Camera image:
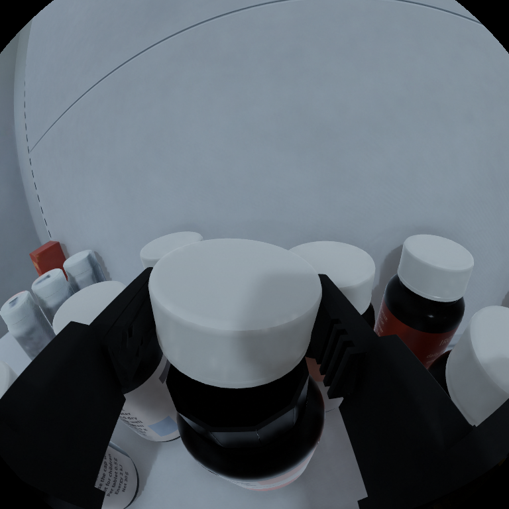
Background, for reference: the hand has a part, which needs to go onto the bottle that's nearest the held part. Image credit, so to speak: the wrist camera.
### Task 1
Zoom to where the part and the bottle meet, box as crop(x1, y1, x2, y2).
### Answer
crop(80, 220, 340, 480)
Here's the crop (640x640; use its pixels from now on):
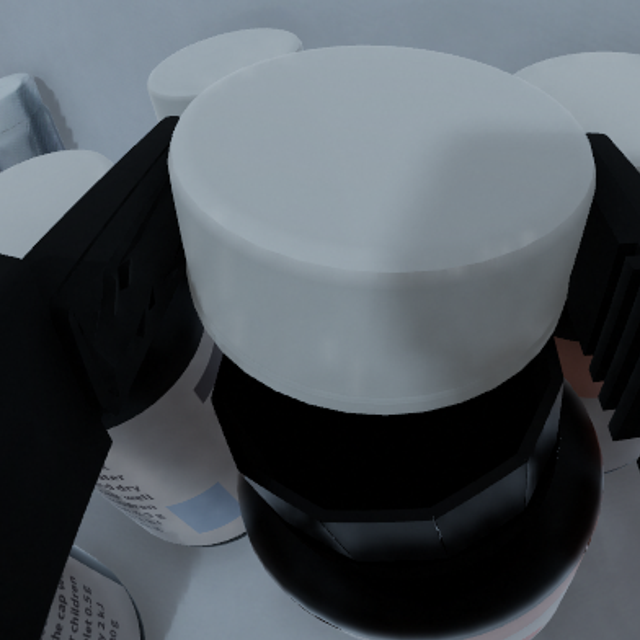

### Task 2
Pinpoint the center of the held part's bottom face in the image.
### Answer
x=378, y=252

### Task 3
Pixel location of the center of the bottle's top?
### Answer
x=380, y=362

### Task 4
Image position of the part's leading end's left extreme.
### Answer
x=189, y=264

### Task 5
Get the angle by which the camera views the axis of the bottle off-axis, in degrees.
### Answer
37 deg

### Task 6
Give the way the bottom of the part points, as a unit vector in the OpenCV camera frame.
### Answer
[-0.08, 0.90, 0.42]

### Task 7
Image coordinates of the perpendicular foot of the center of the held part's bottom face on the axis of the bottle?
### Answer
x=371, y=331

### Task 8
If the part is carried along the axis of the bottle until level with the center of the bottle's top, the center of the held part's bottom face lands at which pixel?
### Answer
x=386, y=283

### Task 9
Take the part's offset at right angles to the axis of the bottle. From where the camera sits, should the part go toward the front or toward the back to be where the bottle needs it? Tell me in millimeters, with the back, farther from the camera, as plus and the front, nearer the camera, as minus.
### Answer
-12.7 mm

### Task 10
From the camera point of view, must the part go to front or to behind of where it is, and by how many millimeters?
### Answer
To front, 12.7 mm

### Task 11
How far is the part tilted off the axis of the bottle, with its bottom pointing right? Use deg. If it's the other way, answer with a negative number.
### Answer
-11

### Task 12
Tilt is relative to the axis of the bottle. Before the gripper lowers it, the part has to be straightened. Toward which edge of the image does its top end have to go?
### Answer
Left
